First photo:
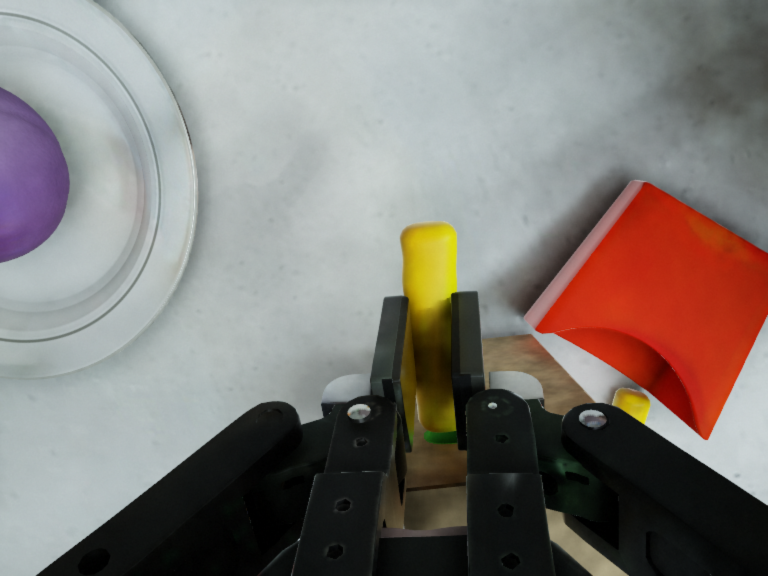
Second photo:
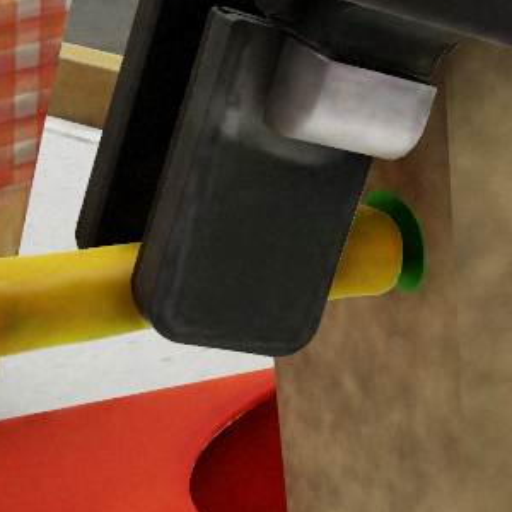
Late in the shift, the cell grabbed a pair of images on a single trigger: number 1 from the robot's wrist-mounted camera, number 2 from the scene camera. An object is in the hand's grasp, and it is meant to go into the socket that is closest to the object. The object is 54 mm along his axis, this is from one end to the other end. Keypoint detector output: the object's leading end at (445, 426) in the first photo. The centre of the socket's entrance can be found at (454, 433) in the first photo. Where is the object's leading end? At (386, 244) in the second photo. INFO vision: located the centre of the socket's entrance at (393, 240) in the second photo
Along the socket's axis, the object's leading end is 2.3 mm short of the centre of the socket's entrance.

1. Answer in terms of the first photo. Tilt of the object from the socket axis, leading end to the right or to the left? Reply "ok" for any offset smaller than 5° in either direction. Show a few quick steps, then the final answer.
Leading end at (445, 426)
50 mm back along its center line: (428, 239)
If it were straight, that would be at (427, 238)
The difference has a component of 1.2 px to the right
At about 4.03 px/mm, that's 1.2 / 4.03 = 0.3 mm
Its back end leans asin(0.3 / 50) = 0° that way
=> ok
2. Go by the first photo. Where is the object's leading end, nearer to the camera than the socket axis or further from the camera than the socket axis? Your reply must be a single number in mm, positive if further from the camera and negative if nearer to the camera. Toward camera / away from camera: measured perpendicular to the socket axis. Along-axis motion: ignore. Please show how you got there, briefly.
The first photo: leading end at (445, 426), socket at (454, 433)
The second photo: leading end at (386, 244), socket at (393, 240)
Let g be the gap along the axis, d the offset away from the first photo's camera, and s the offset to the right in the first photo
s ≈ -2.3 mm
In the first photo it looks 1.9 mm out along the axis: 0.92 g + 0.38 d = 1.9
In the second photo it looks 0.4 mm across the axis (down is positive): 0.92 d - 0.38 s = 0.4
Solving: g = 2.3 mm, d = -0.5 mm
=> -0.5
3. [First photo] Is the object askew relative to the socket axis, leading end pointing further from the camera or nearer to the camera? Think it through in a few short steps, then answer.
If it were straight, the object would be seen about 68° from end-on
It's seen about 65° from end-on
Its back end leans 68 - 65 = 3° nearer to the camera, so its leading end points further from the camera
=> further
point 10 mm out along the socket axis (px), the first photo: (451, 397)
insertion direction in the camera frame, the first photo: [0.11, 0.98, 0.17]
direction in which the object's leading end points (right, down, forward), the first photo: [0.10, 0.97, 0.22]
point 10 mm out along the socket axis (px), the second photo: (325, 254)
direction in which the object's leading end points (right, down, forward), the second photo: [0.80, -0.17, 0.58]
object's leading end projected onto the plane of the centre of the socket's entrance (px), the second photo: (402, 241)
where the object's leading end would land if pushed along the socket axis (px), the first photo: (446, 435)
